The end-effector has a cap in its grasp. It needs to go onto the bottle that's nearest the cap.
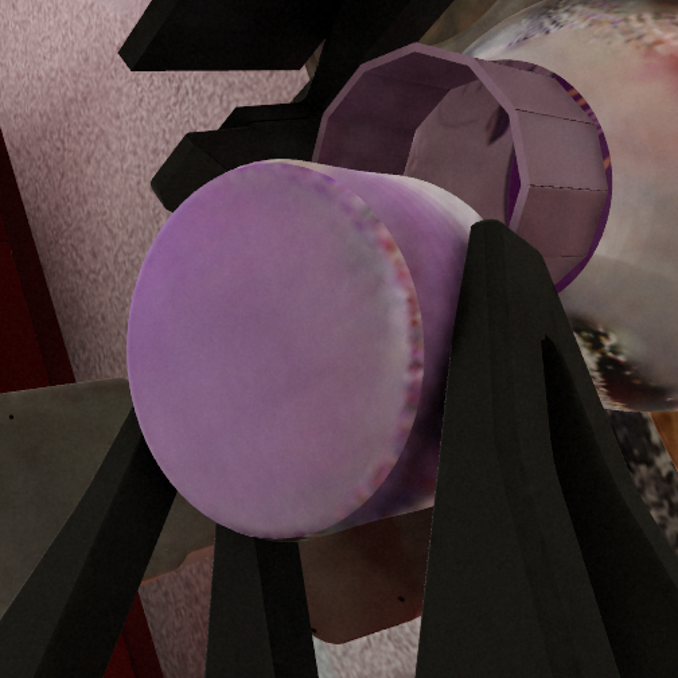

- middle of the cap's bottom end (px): (375, 341)
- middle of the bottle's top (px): (408, 180)
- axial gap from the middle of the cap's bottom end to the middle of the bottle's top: 10 mm
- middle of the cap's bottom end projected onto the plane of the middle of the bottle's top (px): (417, 335)
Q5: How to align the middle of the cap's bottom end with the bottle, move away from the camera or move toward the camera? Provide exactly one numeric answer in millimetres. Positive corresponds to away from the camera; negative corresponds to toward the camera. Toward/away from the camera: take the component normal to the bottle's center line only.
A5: 1
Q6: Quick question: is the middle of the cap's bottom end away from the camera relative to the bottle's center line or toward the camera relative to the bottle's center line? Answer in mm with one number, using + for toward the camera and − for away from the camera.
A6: 1
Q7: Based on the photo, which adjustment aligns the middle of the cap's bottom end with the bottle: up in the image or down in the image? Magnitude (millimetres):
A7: up, 24 mm
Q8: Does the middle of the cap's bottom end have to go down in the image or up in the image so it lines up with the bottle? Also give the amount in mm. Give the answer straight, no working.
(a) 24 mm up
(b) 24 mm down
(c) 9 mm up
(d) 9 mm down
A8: a
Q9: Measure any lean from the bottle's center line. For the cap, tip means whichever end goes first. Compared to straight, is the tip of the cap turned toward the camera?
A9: No
